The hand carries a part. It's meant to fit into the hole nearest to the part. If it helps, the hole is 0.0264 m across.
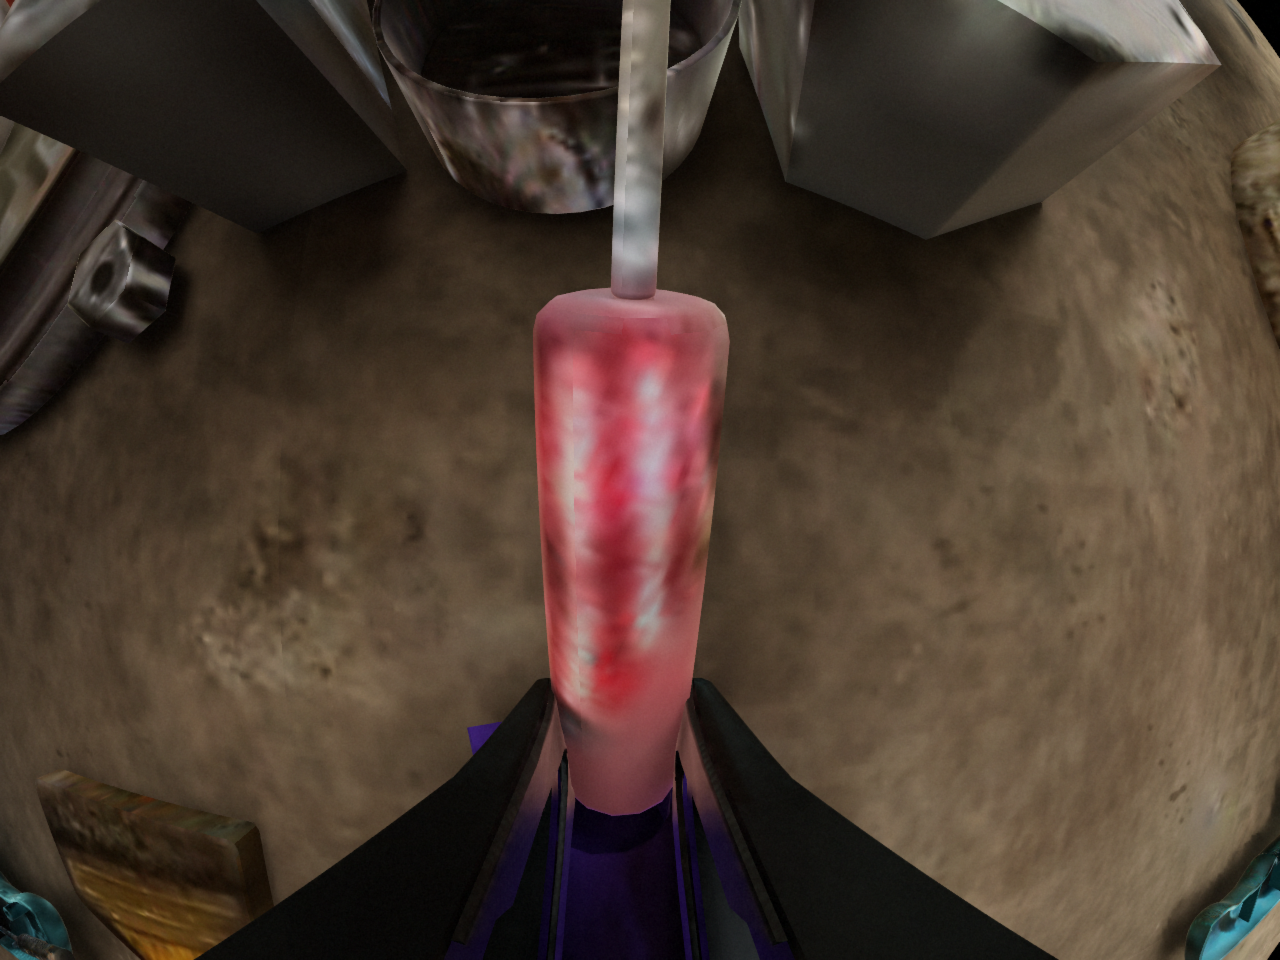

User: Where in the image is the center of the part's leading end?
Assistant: [619, 773]

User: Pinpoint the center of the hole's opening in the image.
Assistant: [601, 795]

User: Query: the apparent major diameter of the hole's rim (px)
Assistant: 140

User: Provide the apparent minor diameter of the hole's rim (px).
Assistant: 110

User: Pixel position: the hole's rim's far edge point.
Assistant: [604, 742]

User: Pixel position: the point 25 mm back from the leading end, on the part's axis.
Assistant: [621, 684]

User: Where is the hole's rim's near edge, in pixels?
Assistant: [598, 854]

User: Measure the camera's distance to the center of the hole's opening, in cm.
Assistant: 11.7 cm

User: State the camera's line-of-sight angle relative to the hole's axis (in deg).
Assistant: 33

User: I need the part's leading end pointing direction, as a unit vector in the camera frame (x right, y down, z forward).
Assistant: [-0.04, 0.89, 0.46]

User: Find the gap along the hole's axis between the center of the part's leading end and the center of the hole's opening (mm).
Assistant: 4

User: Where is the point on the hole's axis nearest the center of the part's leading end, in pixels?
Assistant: [601, 783]

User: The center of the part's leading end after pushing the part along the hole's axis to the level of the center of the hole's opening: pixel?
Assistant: [618, 785]

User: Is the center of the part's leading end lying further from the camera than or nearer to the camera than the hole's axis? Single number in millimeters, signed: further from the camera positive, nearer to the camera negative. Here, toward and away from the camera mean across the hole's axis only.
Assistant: 2

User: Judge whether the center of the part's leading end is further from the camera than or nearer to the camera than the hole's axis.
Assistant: further

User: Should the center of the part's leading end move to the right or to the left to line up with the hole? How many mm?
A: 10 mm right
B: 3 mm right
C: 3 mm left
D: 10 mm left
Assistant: C

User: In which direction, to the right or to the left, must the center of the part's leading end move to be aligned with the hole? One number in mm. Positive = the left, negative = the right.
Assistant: 3

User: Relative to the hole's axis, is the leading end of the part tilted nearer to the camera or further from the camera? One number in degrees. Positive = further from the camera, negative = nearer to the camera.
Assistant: 1

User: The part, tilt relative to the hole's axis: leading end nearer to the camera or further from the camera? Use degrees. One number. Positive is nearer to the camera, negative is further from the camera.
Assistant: -1

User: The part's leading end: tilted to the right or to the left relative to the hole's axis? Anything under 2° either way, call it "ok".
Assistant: ok
